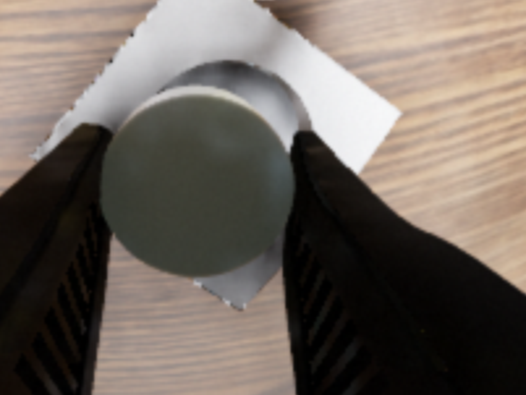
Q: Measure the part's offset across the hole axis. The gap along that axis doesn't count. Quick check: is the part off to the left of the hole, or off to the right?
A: It's off to the left.

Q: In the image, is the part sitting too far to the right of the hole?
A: No

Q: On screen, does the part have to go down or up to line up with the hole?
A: Up

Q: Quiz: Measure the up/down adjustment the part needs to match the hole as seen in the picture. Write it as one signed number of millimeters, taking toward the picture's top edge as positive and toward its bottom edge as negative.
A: +4 mm
